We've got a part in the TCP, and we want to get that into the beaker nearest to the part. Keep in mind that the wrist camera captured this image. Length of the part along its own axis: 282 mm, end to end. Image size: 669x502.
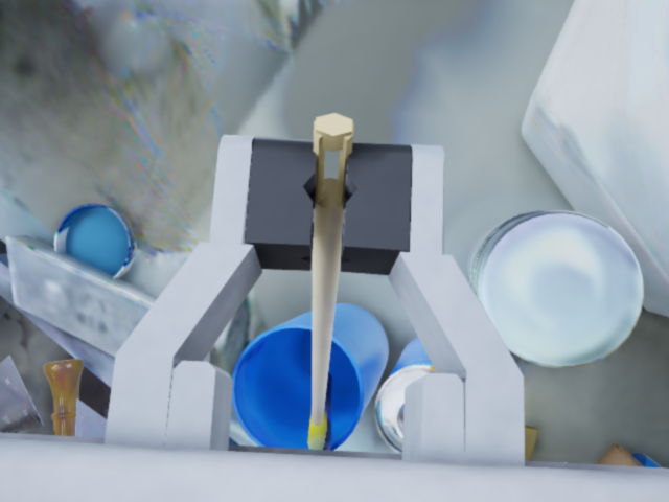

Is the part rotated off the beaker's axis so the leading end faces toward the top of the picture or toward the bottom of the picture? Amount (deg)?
22.6° down
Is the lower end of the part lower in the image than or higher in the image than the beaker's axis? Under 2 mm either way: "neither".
Lower
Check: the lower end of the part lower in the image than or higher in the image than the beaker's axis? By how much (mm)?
8.8 mm lower
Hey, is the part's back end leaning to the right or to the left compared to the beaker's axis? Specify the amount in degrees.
10.7° right
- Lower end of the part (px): [317, 420]
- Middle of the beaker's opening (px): [296, 392]
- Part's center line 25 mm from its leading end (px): [317, 412]
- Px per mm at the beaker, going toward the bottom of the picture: 1.8
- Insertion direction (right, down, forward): [0.17, -0.02, 0.99]
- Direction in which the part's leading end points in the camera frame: [-0.03, 0.37, 0.93]
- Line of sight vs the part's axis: 8.3°
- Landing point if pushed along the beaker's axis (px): [325, 409]
